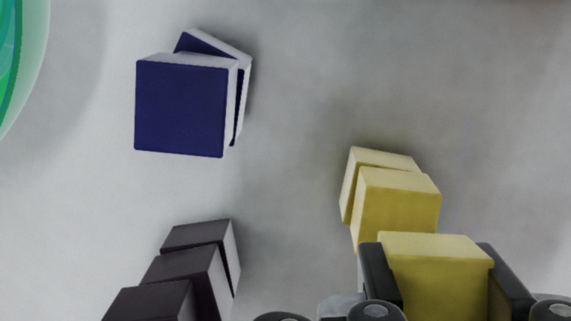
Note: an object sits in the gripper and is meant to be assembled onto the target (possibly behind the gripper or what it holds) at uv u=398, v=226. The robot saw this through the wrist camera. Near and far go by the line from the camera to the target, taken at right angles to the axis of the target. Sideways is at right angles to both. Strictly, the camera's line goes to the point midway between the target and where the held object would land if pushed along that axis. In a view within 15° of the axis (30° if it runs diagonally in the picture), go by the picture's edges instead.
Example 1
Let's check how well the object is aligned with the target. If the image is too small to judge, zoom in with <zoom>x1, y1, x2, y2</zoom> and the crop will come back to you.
<zoom>280, 71, 530, 321</zoom>
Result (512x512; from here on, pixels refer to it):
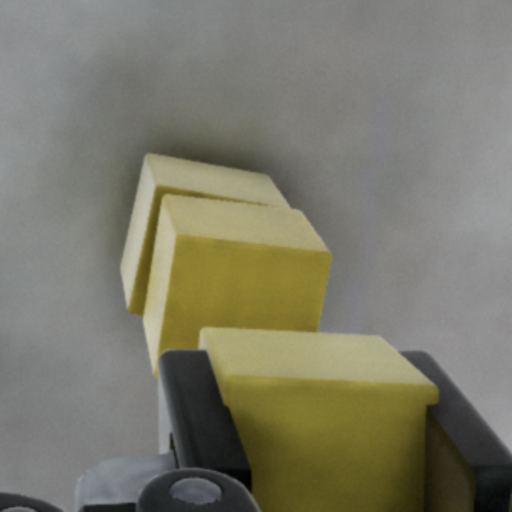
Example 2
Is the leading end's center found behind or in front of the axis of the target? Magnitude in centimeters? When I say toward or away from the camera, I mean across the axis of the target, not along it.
0.4 cm behind
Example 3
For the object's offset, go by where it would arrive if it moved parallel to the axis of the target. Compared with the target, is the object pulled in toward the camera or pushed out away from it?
Pushed out
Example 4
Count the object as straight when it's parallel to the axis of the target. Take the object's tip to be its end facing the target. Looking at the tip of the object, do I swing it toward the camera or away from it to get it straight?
Toward
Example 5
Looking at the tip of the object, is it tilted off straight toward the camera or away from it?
Away
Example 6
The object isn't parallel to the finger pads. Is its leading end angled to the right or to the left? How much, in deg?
0°
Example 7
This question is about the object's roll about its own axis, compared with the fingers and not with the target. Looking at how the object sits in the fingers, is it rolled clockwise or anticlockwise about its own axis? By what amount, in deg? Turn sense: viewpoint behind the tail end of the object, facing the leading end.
3° clockwise
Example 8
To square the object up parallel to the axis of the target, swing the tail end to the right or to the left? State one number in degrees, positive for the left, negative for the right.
4
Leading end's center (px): [283, 417]
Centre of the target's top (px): [242, 318]
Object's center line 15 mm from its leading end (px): [306, 454]
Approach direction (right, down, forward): [0.03, -0.26, 0.96]
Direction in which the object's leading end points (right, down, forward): [0.02, -0.12, 0.99]
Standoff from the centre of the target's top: 2.8 cm
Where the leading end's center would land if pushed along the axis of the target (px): [251, 340]
